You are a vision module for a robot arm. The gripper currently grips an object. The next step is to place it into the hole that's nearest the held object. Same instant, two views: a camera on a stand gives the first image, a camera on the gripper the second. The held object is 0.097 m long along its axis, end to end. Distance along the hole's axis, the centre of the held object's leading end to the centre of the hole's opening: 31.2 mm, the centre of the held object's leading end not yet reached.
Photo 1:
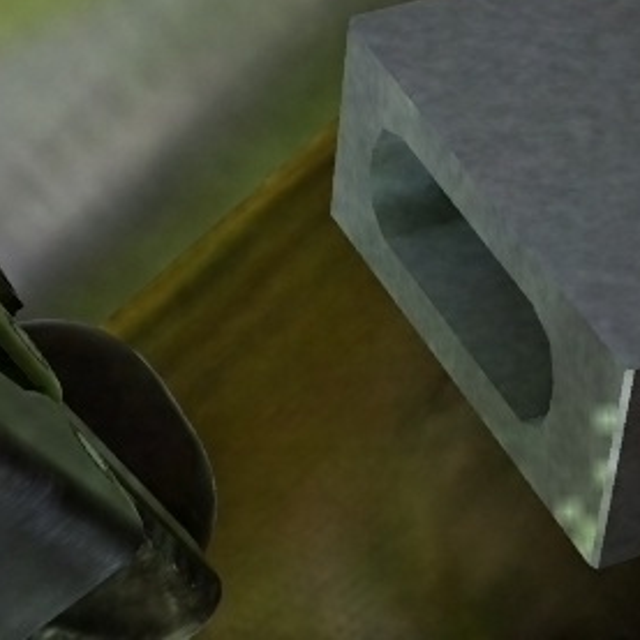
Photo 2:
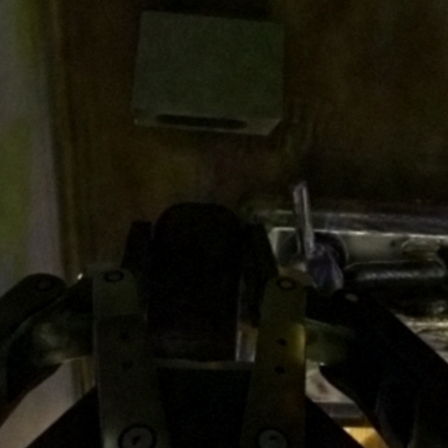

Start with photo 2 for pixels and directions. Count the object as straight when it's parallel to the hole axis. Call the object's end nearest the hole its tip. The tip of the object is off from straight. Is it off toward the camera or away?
toward
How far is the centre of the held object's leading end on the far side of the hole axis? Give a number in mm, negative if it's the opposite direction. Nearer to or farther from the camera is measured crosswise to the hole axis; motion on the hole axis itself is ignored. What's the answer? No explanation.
7
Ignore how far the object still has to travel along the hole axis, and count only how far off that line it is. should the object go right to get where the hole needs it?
no
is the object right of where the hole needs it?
yes
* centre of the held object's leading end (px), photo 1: (182, 417)
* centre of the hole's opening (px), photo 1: (457, 273)
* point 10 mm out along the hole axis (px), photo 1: (369, 298)
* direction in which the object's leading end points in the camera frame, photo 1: [0.89, -0.39, 0.24]
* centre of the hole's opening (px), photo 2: (201, 122)
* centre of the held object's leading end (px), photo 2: (200, 202)
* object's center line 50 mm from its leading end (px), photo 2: (191, 331)
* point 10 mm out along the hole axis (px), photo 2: (199, 146)
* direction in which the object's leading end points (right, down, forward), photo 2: [0.07, -0.99, 0.09]
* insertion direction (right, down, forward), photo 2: [0.05, -0.96, 0.29]
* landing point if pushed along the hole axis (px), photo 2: (205, 126)
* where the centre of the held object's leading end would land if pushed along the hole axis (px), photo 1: (462, 335)
